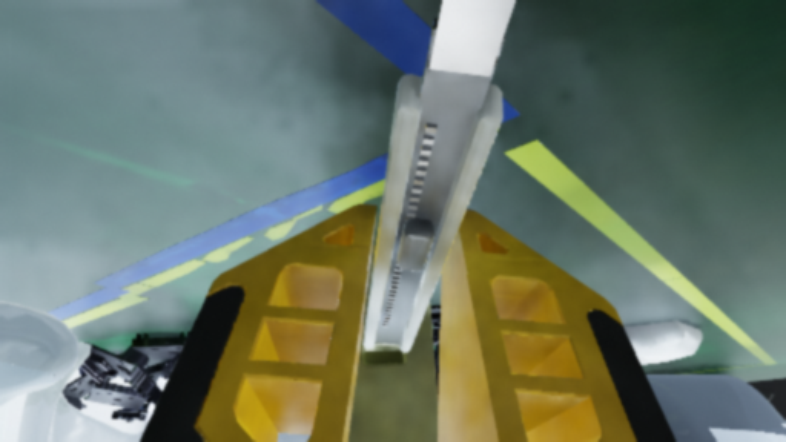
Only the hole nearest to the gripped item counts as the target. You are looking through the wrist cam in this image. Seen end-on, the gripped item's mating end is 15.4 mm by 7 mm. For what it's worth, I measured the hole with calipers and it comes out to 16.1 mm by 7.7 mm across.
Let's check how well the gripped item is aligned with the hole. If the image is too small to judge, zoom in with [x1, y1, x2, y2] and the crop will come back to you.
[300, 230, 460, 390]
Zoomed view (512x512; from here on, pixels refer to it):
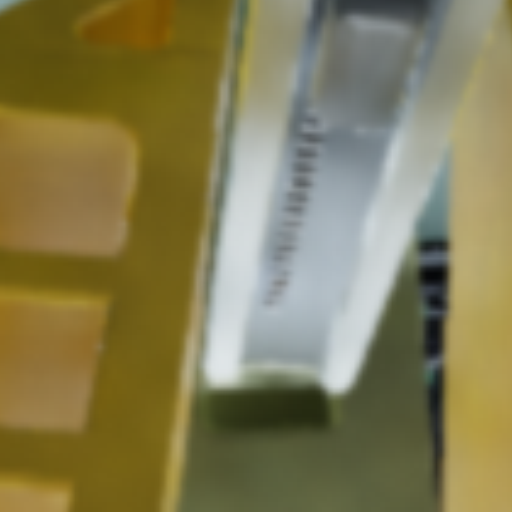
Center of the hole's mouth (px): [270, 396]
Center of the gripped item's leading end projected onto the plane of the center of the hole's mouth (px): [268, 396]
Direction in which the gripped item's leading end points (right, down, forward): [-0.09, 0.49, 0.87]

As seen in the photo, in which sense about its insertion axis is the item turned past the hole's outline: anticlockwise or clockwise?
clockwise

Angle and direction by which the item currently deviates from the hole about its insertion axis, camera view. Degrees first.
8° clockwise
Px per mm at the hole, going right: 8.7

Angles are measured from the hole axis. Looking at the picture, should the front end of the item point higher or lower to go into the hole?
higher

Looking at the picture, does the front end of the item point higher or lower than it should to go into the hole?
lower
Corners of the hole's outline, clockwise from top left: [199, 364], [339, 360], [342, 428], [201, 433]
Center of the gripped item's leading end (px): [279, 355]

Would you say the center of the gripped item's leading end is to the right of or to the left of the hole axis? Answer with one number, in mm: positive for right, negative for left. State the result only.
-0.3
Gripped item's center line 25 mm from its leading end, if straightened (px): [294, 297]

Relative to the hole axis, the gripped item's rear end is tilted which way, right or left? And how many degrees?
1 degree right

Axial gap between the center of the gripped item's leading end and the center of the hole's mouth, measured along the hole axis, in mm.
Can't tell exactly from nearly end-on: probably 16 to 38 mm. A side view would settle it.
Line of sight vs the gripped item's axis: 18 degrees
